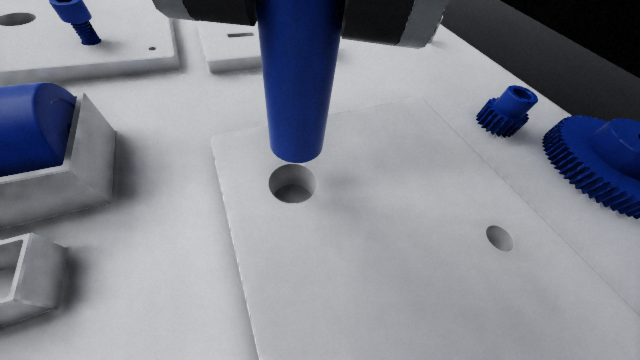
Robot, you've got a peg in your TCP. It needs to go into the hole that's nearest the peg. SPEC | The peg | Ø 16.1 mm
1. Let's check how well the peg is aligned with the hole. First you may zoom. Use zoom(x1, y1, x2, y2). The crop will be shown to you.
zoom(150, 0, 480, 330)
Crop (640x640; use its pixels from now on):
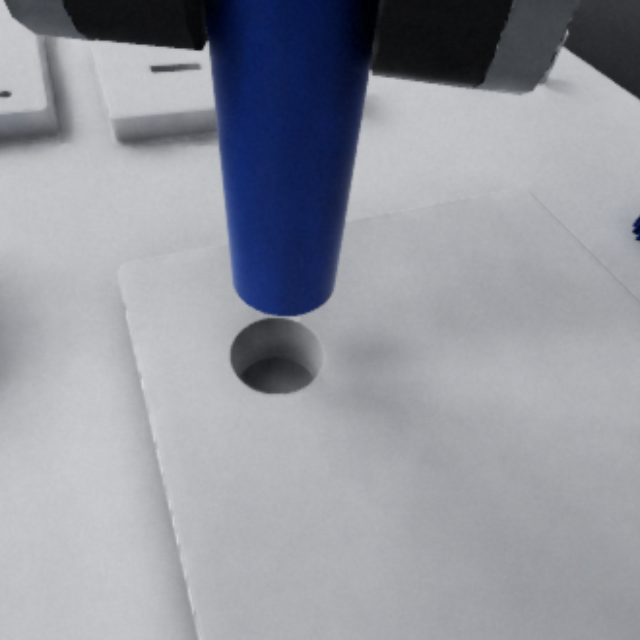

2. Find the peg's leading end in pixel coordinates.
(284, 279)

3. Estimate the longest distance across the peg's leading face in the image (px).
102

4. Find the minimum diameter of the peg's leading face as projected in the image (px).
74

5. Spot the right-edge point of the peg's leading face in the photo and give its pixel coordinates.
(335, 281)

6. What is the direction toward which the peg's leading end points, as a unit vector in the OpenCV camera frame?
[-0.10, 0.58, 0.81]

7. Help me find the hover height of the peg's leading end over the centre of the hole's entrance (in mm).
16.1

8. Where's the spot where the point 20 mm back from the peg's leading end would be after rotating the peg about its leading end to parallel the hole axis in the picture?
(289, 165)

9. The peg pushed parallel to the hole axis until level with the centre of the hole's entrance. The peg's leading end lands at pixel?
(281, 339)

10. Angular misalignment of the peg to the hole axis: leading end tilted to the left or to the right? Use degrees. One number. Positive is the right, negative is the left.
0

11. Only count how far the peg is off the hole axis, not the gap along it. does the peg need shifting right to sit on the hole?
no

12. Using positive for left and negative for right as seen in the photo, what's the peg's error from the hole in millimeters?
-0.7 mm

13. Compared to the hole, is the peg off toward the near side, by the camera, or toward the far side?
Toward the far side, 3.3 mm.

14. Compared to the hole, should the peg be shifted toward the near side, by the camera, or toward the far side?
Toward the near side, 3.3 mm.
